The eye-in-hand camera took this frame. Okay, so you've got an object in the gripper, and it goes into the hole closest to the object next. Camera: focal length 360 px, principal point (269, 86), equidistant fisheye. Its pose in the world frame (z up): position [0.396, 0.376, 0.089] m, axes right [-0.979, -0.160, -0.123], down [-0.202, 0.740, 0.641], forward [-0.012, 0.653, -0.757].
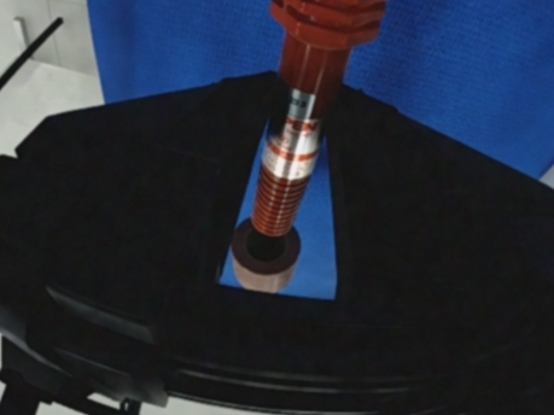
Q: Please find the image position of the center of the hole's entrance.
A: (265, 243)
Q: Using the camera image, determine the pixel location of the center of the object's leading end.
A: (272, 218)
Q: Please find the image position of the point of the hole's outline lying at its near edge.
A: (264, 261)
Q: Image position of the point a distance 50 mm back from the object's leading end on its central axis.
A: (295, 133)
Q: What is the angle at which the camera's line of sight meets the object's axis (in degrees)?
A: 31°
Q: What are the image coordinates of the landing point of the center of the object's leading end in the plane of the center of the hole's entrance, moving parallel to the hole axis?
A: (270, 243)
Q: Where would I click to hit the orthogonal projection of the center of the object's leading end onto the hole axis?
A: (267, 218)
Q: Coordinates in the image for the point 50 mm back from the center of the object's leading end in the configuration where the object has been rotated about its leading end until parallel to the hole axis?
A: (279, 137)
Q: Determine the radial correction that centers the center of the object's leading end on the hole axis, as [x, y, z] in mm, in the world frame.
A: [1.9, 0.2, 0.0]
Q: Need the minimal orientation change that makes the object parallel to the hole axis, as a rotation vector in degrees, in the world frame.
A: [-2, 0, 5]
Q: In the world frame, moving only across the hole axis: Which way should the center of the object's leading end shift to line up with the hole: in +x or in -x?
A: +x
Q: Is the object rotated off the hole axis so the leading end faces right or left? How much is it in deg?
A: left, 5°
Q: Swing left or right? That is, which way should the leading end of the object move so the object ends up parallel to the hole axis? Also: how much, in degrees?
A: right, 5°
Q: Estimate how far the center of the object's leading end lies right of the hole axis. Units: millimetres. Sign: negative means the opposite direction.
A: +2
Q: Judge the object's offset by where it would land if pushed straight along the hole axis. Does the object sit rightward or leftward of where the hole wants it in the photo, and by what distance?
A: Rightward, 2 mm
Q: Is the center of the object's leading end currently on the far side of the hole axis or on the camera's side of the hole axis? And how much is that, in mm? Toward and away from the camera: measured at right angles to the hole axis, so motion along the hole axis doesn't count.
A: 0 mm
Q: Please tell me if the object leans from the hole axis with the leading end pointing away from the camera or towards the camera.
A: towards
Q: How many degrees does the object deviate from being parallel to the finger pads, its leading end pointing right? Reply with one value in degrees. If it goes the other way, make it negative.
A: 0
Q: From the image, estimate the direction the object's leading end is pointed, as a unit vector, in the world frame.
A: [-0.04, 1.00, 0.04]
